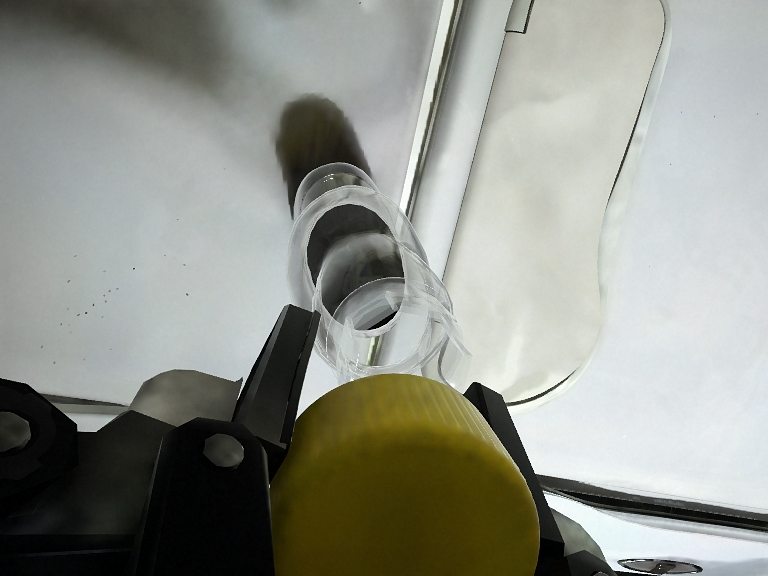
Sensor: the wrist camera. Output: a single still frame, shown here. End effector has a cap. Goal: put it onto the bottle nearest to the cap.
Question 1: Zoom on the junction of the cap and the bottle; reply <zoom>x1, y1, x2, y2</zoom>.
<zoom>130, 156, 550, 576</zoom>
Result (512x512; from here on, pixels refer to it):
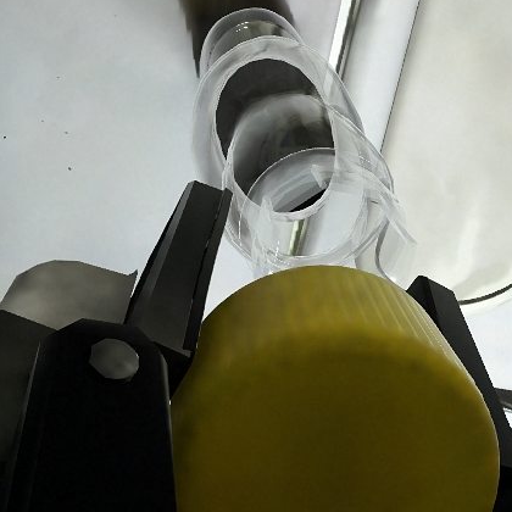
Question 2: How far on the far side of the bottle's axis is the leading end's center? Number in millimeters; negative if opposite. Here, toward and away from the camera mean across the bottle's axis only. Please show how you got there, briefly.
Leading end at [314, 396], bottle at [336, 260]
Gap along the axis ≈ 30.5 mm
Pushed straight on, it lands at [291, 293]
Its miss has a component of 15.8 px farther from the camera
Scale that way ≈ 5.32 px/mm
Offset = 15.8 / 5.32 = 3.0 mm
So: 3.0
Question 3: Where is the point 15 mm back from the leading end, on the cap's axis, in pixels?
[336, 484]
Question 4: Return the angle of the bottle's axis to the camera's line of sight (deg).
23 degrees
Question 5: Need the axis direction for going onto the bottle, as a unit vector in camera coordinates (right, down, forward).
[-0.13, -0.20, 0.97]
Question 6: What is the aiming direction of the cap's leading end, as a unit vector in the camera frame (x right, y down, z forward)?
[-0.13, -0.20, 0.97]
